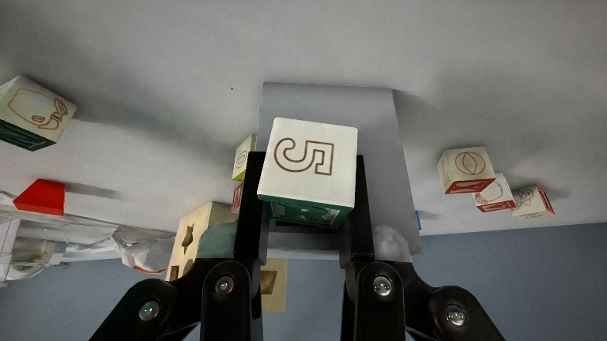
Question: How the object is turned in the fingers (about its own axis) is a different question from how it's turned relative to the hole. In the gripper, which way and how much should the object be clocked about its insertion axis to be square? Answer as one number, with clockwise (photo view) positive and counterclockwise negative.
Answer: -6.5°
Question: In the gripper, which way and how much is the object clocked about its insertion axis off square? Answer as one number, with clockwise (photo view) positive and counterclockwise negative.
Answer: 6.5°
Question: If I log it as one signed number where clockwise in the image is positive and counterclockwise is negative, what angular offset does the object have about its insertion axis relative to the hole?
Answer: 6.6°
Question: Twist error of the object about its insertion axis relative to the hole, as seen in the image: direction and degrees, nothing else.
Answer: clockwise 6.6°
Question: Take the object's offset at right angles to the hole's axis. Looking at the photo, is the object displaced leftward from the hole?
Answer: Yes
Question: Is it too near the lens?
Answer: Yes
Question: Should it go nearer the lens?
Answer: No
